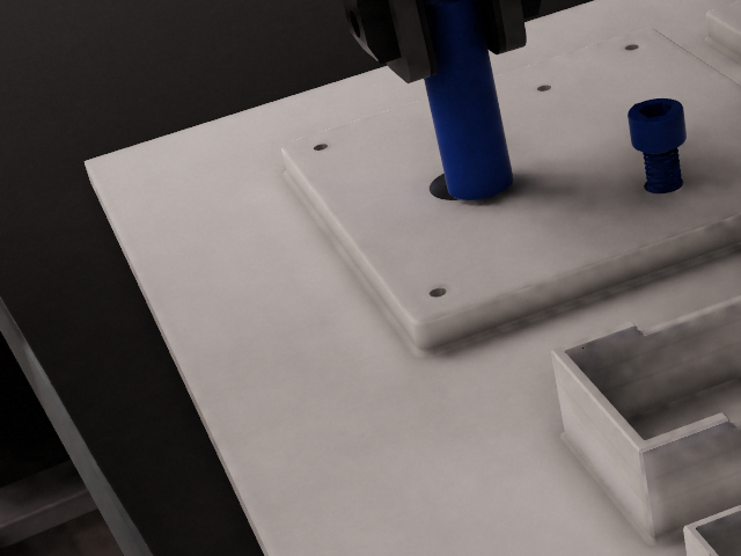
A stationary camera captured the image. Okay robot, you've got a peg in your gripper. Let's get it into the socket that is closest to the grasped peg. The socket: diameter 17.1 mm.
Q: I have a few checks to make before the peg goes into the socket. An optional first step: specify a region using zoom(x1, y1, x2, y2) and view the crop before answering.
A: zoom(350, 0, 650, 300)
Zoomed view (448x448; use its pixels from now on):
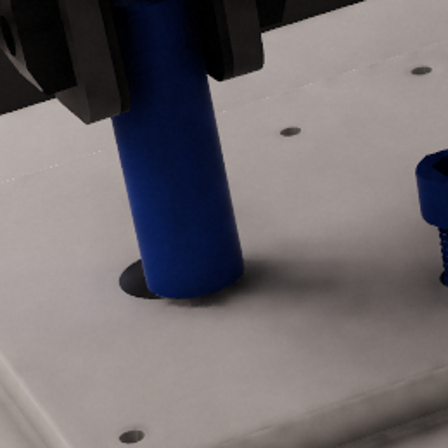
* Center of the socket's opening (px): (171, 272)
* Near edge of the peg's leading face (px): (200, 297)
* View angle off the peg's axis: 67 degrees
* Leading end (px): (196, 278)
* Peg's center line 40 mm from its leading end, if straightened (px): (153, 49)
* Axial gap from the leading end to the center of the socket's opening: 0.7 mm
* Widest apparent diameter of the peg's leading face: 100 px
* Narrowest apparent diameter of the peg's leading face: 39 px

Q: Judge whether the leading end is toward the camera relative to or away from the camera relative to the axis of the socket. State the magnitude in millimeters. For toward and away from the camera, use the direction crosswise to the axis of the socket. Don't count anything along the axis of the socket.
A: Toward, 5.2 mm

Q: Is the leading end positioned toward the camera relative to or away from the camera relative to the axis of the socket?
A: Toward
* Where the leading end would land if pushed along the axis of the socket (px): (197, 282)

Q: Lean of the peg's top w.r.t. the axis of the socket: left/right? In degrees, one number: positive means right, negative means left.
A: -1
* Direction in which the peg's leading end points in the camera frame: [0.21, 0.88, 0.43]
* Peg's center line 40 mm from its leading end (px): (148, 45)
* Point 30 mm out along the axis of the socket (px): (139, 104)

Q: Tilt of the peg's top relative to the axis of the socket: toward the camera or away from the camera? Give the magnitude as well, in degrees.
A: Away, 4 degrees
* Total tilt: 4 degrees
